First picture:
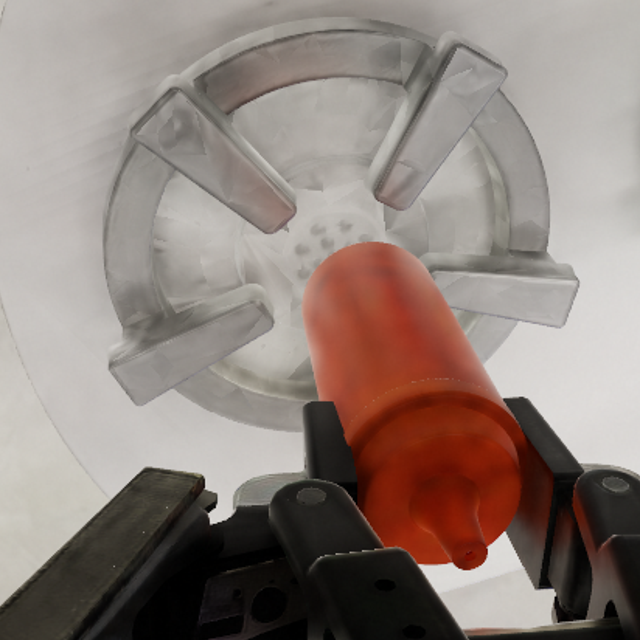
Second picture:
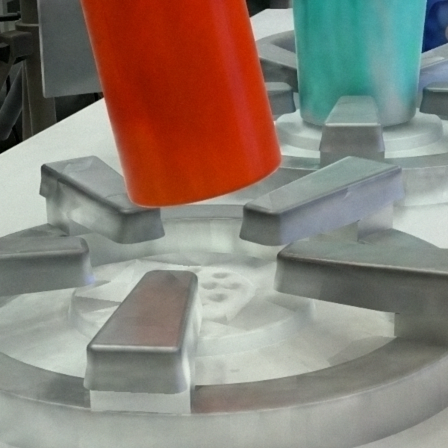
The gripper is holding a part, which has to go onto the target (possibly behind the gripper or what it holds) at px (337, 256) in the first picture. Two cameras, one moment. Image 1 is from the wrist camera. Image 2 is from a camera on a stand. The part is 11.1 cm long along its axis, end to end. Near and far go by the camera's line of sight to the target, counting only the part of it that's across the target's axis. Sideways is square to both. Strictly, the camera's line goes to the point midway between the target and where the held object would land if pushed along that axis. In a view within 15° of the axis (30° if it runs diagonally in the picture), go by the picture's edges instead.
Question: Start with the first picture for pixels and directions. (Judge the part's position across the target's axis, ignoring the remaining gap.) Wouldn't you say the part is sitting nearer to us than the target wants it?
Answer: No
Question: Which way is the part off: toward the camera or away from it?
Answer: Away from the camera, 4 mm.
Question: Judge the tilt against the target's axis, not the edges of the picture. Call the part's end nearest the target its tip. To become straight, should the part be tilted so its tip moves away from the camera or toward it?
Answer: It should be tilted so its tip moves toward the camera.
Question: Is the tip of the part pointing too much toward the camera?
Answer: No
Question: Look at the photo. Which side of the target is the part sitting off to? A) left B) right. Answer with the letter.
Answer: B
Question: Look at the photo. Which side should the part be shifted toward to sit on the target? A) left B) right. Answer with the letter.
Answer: A
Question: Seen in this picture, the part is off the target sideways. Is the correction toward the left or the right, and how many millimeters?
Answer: Toward the left, 3 mm
